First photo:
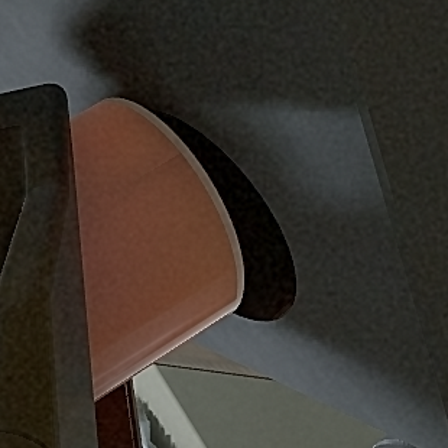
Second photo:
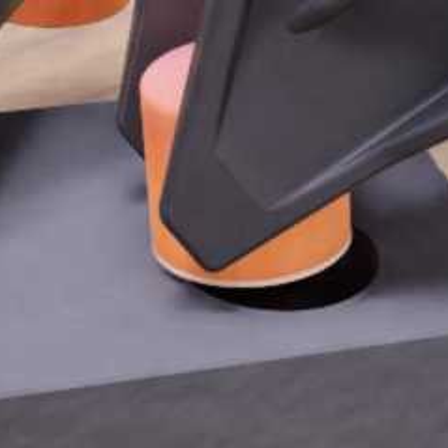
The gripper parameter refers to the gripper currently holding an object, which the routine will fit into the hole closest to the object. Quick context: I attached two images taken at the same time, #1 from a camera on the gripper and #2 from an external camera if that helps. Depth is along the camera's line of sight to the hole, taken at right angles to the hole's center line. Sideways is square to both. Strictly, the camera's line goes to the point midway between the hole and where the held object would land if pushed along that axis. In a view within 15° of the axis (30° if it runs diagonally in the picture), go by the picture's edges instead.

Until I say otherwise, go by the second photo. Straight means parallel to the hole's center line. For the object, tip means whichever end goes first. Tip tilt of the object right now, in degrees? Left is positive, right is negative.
-6.3°

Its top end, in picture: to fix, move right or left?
right

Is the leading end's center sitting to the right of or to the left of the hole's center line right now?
Left

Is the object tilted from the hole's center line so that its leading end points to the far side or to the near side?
Near side

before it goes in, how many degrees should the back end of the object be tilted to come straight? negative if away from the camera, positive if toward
+3.1°
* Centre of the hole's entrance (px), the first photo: (199, 217)
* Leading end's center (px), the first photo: (164, 208)
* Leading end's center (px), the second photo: (252, 239)
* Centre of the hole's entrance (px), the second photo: (276, 254)
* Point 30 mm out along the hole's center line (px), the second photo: (289, 61)
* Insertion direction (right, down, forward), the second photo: [-0.08, 0.82, 0.56]
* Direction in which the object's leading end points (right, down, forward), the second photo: [0.03, 0.85, 0.52]
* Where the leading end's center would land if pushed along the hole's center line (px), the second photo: (251, 251)
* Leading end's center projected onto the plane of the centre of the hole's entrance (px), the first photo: (176, 198)
